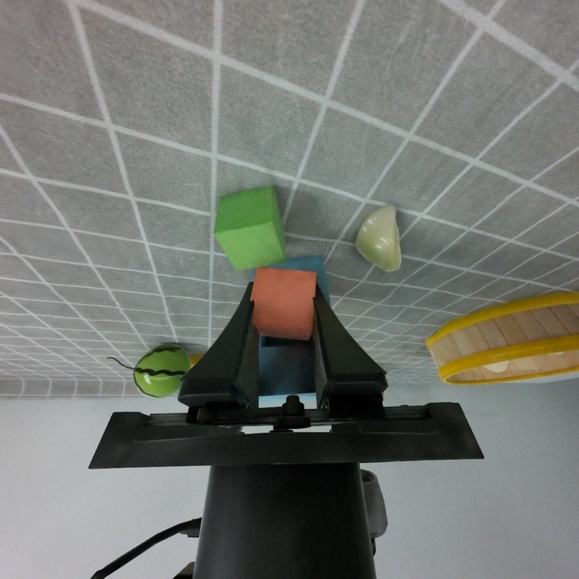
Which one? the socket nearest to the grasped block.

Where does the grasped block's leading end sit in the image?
(285, 313)
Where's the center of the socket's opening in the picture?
(287, 320)
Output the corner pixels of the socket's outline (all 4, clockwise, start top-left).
(262, 302), (310, 296), (315, 342), (260, 347)
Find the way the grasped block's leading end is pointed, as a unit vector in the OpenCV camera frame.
[0.02, 0.39, 0.92]
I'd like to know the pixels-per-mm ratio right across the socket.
1.4
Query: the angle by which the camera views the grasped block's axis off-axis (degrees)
16.8 degrees
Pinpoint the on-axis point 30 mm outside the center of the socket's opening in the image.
(278, 299)
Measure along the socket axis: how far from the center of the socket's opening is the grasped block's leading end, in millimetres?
6.0 mm
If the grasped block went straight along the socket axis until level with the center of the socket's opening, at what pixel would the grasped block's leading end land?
(286, 317)
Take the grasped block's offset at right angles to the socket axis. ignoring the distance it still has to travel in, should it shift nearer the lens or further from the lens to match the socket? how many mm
nearer the lens, 2.5 mm
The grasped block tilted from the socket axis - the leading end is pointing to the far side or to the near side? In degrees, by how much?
far side, 12.2 degrees
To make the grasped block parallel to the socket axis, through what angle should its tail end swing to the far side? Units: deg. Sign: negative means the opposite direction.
12.2
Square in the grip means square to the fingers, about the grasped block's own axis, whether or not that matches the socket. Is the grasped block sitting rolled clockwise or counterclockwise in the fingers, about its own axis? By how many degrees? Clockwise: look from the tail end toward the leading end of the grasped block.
clockwise, 8.0 degrees
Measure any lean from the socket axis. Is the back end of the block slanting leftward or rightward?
It slants rightward.
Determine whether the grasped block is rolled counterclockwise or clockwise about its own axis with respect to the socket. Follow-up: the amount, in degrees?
clockwise, 9.4 degrees
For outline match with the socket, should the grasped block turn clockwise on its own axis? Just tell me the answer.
no
